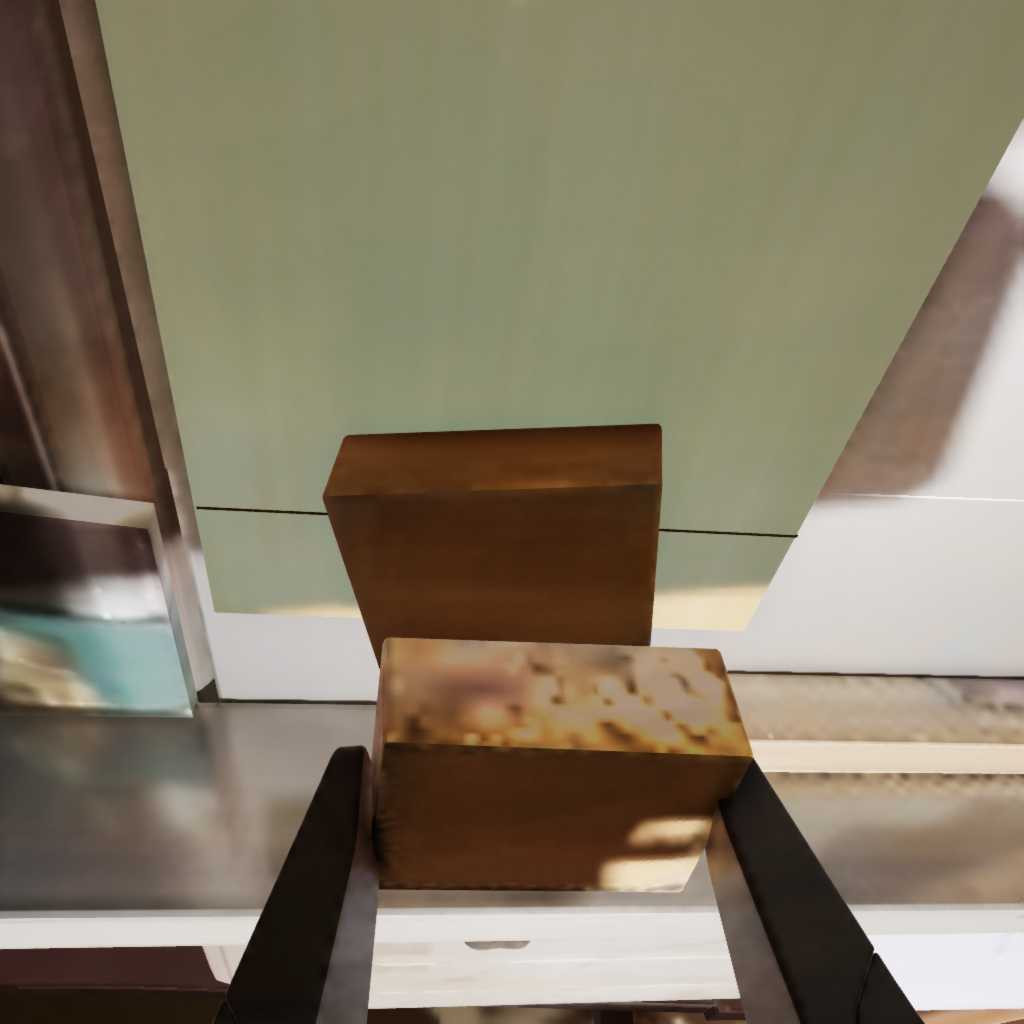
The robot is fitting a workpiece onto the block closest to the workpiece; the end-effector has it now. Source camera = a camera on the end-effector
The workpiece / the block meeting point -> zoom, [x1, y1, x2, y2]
[260, 280, 890, 910]
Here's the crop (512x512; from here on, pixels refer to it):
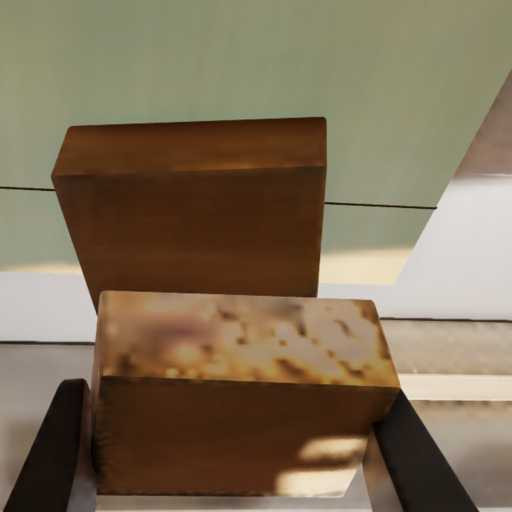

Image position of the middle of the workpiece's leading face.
(223, 360)

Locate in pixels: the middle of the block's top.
(199, 247)

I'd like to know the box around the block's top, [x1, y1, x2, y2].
[47, 153, 330, 322]

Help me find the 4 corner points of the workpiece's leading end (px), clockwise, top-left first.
(97, 282), (395, 298), (322, 422), (88, 414)

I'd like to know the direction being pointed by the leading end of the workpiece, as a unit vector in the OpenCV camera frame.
[-0.03, -0.77, 0.64]

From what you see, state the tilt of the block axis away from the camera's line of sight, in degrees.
55

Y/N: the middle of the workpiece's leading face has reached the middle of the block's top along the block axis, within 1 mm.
no

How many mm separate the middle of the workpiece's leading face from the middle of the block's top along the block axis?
20 mm

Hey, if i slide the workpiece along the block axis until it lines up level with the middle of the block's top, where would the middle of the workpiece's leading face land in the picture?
(215, 263)

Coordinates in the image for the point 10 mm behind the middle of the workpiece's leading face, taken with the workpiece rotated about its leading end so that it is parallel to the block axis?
(227, 414)

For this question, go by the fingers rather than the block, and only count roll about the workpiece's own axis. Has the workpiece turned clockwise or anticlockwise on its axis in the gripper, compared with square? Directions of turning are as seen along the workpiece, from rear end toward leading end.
clockwise

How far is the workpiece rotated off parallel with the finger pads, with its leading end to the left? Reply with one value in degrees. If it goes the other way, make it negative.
-2

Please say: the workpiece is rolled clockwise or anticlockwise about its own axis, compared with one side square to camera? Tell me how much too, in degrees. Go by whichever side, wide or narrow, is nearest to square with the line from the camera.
10 degrees clockwise

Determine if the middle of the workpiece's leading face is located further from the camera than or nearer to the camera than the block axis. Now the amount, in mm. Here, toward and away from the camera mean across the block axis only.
6 mm further

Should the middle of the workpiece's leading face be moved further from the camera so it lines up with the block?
no

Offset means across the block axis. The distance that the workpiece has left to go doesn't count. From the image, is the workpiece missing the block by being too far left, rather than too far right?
No

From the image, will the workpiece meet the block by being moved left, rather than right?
Yes

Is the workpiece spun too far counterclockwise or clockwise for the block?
Clockwise
